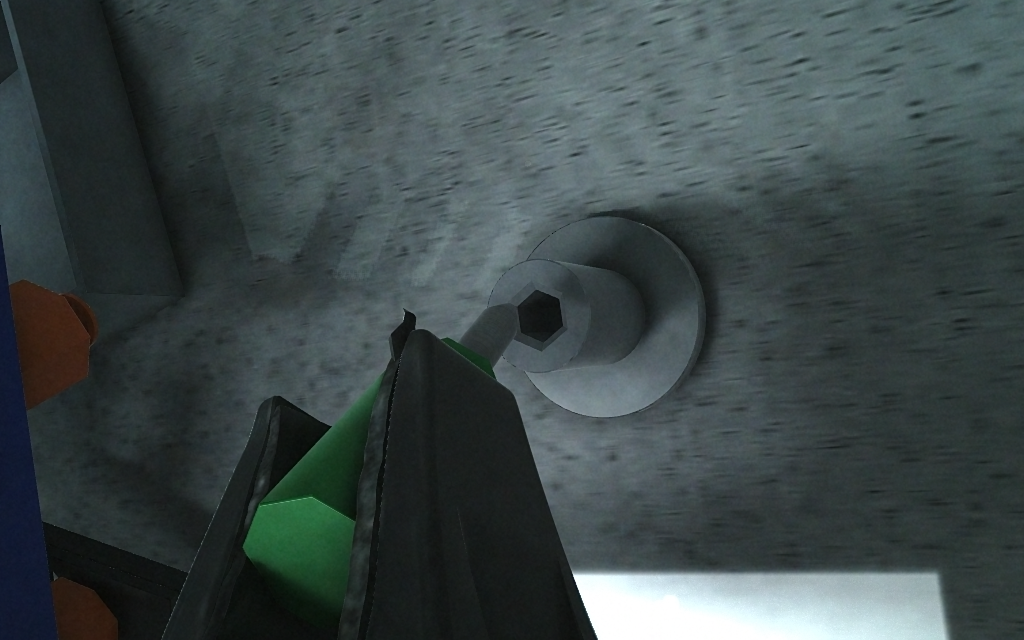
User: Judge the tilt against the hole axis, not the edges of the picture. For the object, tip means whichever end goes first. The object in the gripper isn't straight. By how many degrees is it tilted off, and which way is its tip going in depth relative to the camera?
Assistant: 10°, tip away from the camera
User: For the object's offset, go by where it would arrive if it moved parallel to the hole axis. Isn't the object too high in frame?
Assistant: Yes
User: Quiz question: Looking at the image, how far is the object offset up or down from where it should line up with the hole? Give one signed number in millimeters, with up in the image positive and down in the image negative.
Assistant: +1 mm
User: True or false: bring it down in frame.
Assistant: True
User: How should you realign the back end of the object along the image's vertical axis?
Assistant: Tilt it up
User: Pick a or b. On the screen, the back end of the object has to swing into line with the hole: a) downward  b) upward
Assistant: b
